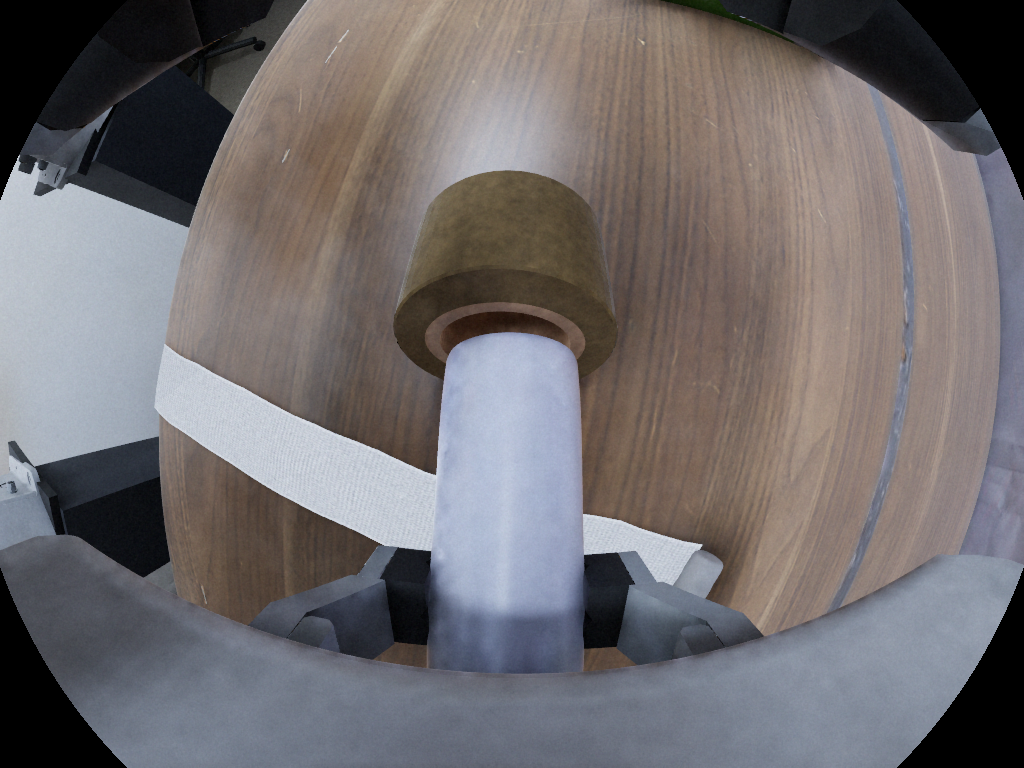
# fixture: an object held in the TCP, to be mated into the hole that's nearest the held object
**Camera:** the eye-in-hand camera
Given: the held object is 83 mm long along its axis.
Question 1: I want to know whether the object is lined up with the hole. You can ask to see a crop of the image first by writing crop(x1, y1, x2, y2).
crop(240, 270, 730, 760)
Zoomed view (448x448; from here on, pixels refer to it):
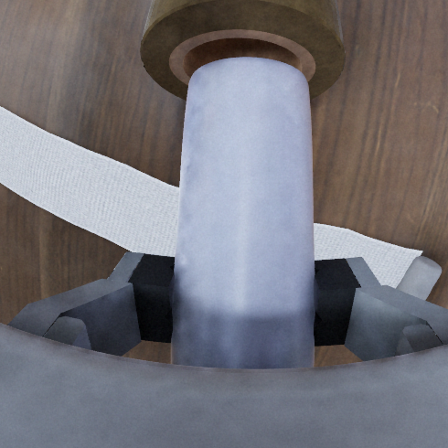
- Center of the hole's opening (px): (242, 69)
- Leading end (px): (248, 83)
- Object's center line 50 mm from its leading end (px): (244, 260)
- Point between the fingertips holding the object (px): (244, 279)
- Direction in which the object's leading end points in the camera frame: [0.02, -0.90, 0.43]
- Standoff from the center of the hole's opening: 4.3 mm
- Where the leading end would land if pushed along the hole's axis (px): (249, 70)
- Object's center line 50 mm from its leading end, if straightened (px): (242, 260)
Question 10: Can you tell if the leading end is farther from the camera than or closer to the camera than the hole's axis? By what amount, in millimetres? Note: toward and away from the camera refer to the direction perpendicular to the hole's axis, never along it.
Farther, 0.6 mm
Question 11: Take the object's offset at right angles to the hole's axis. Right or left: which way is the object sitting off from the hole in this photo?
right
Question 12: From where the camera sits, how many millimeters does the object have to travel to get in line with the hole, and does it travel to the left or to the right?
2.2 mm, to the left
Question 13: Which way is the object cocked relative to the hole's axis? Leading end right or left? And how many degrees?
Left, 1 degree
